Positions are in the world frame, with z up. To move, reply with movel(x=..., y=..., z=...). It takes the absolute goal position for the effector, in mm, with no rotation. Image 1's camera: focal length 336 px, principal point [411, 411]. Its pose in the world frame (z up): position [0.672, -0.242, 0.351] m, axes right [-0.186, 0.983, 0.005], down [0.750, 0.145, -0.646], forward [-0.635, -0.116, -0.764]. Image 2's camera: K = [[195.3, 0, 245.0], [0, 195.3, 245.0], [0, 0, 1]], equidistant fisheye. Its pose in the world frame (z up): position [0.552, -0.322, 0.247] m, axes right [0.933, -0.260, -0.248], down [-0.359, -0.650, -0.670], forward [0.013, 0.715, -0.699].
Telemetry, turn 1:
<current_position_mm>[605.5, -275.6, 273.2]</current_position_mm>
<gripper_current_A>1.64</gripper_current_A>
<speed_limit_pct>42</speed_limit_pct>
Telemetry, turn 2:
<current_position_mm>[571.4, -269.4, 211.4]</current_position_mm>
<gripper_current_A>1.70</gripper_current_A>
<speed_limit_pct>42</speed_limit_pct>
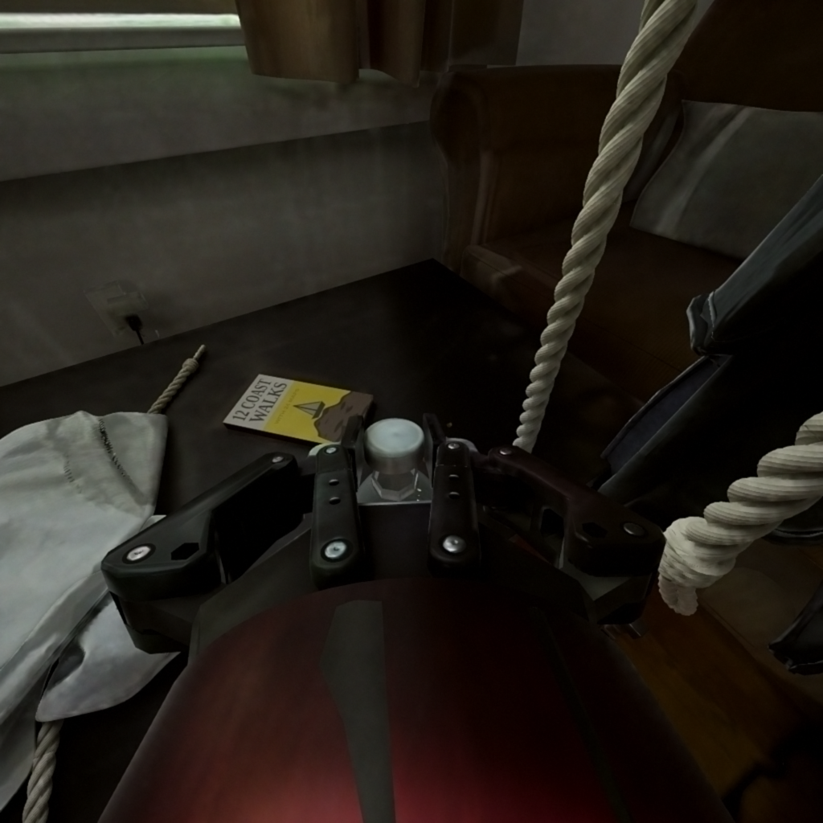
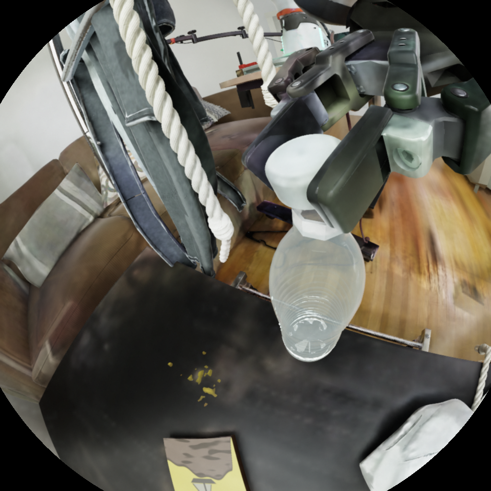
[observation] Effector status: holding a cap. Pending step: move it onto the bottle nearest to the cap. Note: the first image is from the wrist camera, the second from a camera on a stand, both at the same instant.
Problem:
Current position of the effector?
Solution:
[571.4, -269.4, 211.4]
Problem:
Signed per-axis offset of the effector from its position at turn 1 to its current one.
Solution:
[-34.1, 6.2, -61.8]
